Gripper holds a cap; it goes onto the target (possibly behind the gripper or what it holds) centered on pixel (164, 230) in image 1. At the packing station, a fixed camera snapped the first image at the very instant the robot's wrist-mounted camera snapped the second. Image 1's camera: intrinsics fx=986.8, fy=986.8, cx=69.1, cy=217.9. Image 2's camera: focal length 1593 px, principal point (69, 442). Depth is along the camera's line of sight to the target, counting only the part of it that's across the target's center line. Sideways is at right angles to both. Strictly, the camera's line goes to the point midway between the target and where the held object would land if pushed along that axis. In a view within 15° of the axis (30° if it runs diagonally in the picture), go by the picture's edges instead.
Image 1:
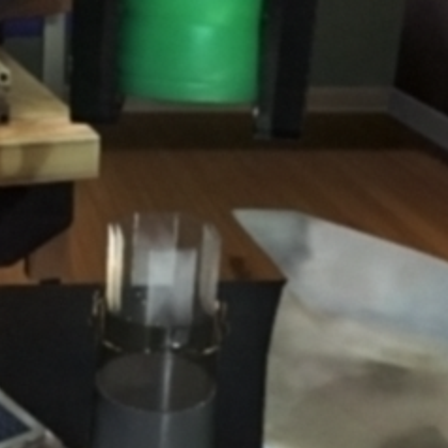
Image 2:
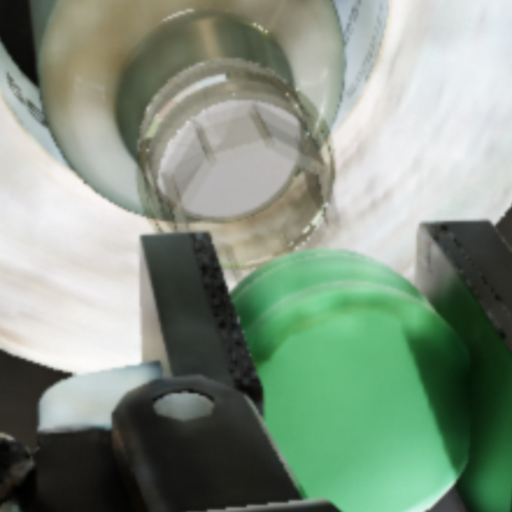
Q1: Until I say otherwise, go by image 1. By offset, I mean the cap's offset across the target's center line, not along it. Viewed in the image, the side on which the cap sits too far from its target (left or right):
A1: Right
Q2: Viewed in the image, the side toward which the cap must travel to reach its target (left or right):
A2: Left
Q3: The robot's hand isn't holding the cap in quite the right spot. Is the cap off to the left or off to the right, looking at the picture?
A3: It's off to the right.
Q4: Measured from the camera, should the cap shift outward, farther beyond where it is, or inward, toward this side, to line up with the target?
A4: Outward
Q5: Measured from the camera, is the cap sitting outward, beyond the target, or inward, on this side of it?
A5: Inward
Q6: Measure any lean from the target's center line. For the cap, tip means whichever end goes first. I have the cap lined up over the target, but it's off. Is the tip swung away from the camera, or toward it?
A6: Toward the camera.
